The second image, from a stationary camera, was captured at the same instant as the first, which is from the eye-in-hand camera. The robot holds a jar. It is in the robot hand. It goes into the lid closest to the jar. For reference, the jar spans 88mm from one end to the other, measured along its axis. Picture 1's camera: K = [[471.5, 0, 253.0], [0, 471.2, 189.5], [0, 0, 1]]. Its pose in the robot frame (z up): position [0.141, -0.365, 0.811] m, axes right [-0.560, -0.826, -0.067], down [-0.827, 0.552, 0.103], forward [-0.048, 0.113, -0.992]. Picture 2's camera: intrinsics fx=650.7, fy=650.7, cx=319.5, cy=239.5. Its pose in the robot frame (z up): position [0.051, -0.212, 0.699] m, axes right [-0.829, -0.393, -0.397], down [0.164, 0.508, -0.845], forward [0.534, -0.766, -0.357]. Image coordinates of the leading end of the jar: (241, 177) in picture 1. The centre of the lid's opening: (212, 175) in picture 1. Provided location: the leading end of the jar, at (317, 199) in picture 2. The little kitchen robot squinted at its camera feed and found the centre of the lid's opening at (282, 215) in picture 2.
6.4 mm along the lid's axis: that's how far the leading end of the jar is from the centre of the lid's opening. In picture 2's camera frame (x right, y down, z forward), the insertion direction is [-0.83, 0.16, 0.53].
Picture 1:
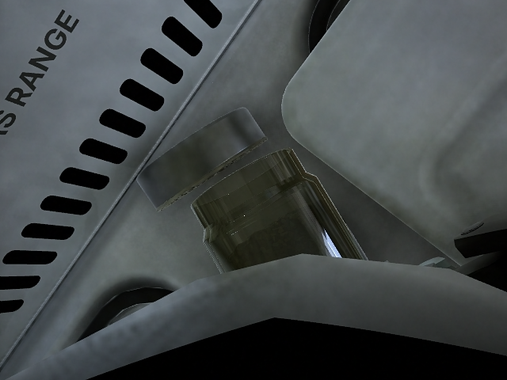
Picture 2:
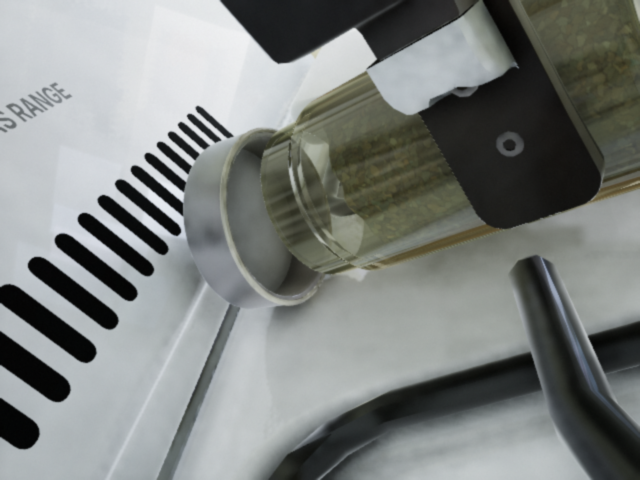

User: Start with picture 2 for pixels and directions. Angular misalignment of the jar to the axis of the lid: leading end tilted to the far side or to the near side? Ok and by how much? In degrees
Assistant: 6 degrees to the far side
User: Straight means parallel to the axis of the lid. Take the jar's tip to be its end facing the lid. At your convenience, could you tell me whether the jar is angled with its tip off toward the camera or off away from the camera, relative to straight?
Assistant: Away
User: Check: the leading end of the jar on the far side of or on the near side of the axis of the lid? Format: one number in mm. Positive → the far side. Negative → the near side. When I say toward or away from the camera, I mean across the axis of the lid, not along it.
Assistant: 8
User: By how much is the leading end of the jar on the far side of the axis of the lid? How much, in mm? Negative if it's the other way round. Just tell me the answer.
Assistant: 8
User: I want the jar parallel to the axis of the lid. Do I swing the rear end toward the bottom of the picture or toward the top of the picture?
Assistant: Down
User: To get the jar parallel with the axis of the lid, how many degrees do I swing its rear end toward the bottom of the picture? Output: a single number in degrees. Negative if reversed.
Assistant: 8
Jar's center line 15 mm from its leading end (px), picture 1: (263, 215)
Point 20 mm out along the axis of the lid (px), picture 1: (244, 222)
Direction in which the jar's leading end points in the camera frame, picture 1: [-0.50, -0.86, 0.11]
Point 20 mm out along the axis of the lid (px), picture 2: (350, 200)
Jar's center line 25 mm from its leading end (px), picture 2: (395, 165)
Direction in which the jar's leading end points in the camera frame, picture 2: [-0.73, 0.28, 0.62]
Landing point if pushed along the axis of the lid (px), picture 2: (297, 203)
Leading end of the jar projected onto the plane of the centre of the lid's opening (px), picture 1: (231, 162)
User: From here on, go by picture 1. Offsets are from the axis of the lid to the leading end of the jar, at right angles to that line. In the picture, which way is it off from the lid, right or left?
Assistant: right
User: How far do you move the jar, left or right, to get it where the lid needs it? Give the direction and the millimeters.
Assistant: 8 mm left
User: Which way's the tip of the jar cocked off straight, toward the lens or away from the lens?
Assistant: Away
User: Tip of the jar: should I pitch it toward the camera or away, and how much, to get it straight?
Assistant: Toward, 9°
